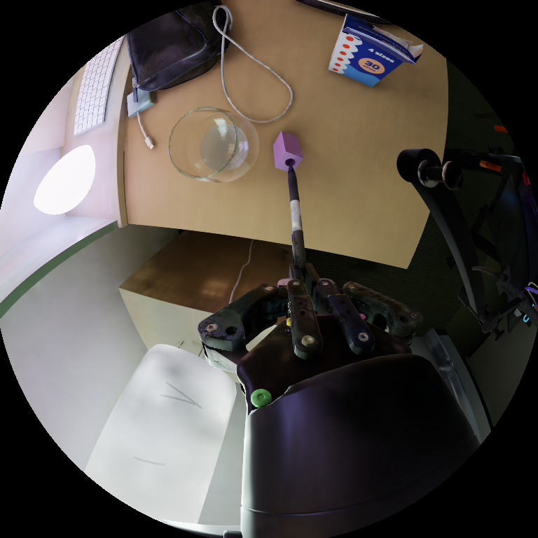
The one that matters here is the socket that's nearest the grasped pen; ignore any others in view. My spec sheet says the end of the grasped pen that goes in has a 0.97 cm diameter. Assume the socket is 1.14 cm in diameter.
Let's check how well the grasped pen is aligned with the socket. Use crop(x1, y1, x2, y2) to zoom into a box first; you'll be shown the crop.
crop(230, 120, 330, 220)
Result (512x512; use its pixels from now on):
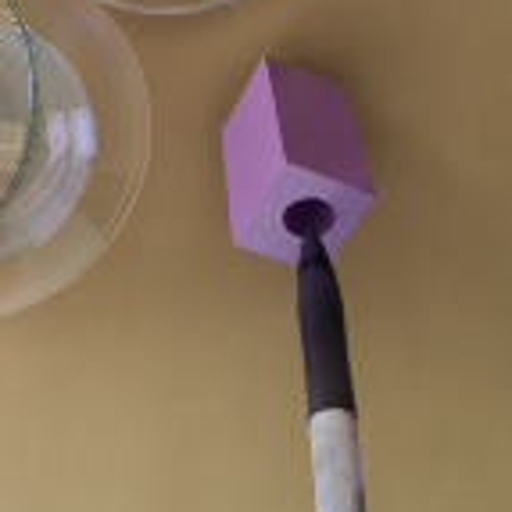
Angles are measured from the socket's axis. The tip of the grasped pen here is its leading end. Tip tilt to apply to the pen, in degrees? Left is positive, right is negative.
+2°
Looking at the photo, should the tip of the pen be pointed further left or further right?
It should be pointed further left.
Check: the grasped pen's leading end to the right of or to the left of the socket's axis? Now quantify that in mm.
0 mm
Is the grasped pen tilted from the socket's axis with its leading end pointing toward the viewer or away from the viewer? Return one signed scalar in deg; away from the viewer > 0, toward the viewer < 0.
-11
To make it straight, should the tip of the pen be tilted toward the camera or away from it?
The tip should be tilted 11° away from the camera.
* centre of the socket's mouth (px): (309, 218)
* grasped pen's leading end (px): (309, 225)
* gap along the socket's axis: 2 mm
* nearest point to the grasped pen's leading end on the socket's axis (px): (310, 224)
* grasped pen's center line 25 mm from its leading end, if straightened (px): (323, 299)
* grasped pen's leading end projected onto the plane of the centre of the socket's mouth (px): (308, 219)
